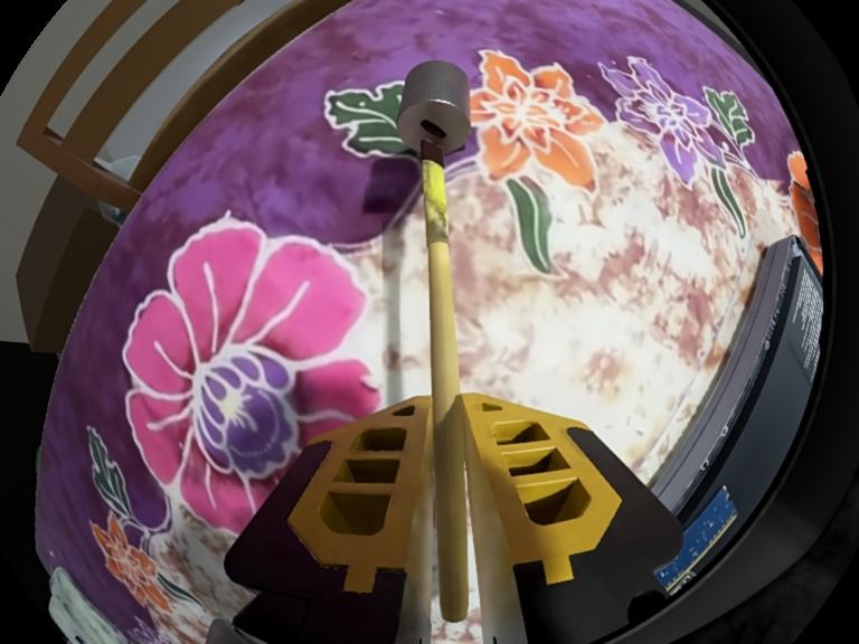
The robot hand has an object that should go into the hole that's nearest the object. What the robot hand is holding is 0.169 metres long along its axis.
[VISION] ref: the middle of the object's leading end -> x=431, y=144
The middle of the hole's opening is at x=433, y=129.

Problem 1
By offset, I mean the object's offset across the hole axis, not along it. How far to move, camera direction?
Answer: 6 mm toward the camera.

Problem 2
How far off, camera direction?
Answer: 6 mm too far from the camera.

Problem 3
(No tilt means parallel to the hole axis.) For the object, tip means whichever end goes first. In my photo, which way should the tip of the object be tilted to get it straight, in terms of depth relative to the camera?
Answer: Away from the camera

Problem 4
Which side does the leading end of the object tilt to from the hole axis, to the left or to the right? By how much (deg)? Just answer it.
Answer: 6 deg left

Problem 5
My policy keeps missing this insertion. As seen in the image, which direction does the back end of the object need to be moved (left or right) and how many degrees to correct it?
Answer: Left, 6 degrees
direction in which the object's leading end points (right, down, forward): [-0.05, -0.99, 0.16]
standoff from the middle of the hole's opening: 2 mm
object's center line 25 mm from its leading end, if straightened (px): x=427, y=195
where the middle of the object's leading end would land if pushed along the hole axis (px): x=431, y=141
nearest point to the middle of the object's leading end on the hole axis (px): x=433, y=132
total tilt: 10 deg
